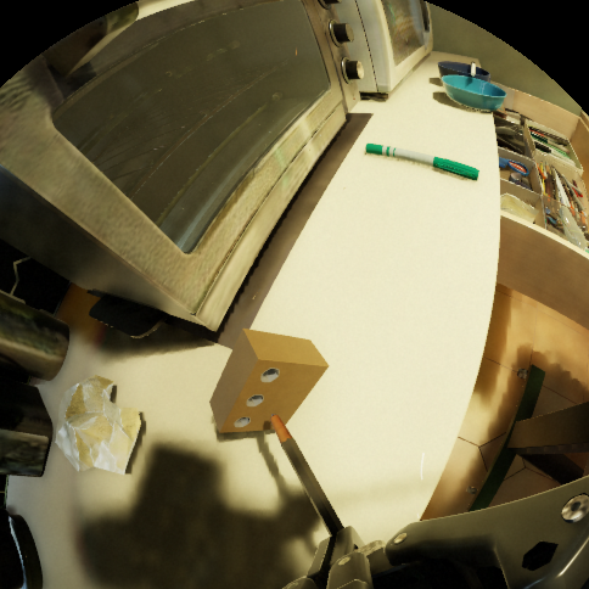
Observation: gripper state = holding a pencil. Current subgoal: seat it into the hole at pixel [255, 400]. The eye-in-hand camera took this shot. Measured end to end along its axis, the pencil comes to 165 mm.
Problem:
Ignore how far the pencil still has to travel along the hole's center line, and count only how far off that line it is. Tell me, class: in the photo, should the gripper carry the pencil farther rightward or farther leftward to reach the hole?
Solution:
It should carry it farther leftward.
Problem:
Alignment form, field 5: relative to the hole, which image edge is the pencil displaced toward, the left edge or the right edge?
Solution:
Right edge
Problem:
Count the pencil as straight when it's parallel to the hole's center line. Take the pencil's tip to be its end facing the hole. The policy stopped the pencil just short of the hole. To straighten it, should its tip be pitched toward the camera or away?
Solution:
Its tip should be pitched away from the camera.
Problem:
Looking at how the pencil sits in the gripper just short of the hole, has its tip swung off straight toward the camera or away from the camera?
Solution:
Its tip has swung 5° toward the camera.
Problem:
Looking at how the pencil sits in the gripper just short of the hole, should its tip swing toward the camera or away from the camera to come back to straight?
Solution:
Its tip should swing 5° away from the camera.
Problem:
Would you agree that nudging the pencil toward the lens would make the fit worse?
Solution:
No
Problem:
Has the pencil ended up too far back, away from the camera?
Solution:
Yes
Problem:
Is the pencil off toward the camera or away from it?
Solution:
away
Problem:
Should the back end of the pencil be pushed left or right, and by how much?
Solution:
Left, 2°
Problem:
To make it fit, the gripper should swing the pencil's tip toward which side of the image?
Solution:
Right
